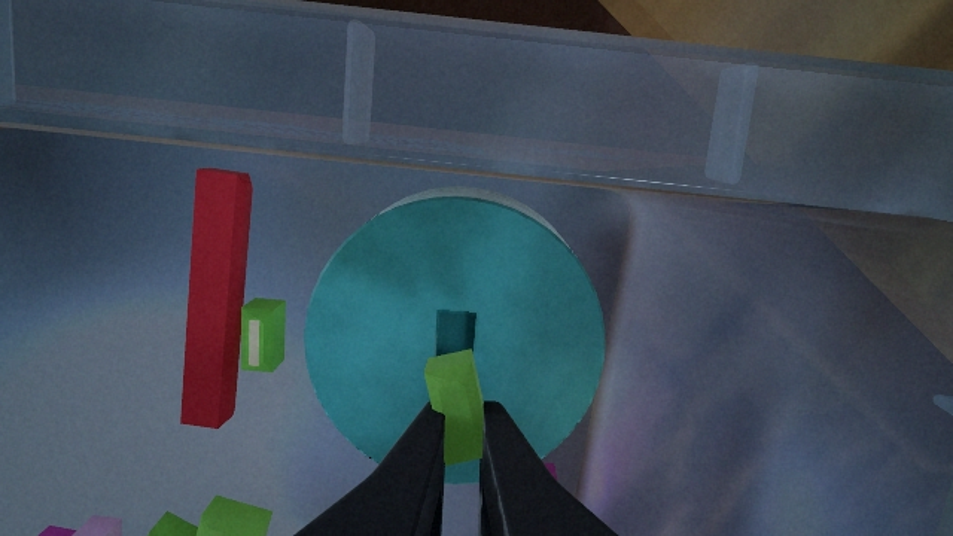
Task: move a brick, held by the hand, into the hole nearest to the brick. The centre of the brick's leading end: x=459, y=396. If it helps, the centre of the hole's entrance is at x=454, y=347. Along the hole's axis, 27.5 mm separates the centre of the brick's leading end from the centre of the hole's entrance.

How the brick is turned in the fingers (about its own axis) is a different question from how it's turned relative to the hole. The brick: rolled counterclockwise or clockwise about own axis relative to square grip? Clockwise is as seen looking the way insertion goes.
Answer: counterclockwise
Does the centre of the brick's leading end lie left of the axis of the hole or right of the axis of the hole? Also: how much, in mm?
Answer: right, 2.2 mm
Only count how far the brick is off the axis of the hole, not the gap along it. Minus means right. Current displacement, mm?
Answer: -2.2 mm
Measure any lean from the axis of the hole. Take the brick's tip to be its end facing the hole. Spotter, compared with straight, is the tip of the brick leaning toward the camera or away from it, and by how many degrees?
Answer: Away from the camera, 5.7°
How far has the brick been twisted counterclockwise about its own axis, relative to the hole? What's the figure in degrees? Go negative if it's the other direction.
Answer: 16.6
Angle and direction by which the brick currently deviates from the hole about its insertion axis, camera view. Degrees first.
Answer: 16.6° counterclockwise
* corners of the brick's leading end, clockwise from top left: x=427, y=358, x=471, y=348, x=491, y=435, x=447, y=444
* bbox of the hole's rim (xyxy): [432, 309, 476, 385]
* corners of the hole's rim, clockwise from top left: x=437, y=309, x=476, y=312, x=470, y=385, x=432, y=382
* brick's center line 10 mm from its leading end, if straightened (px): x=457, y=421
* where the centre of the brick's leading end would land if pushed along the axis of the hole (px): x=464, y=347
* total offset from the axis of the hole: 2.2 mm
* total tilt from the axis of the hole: 5.7°
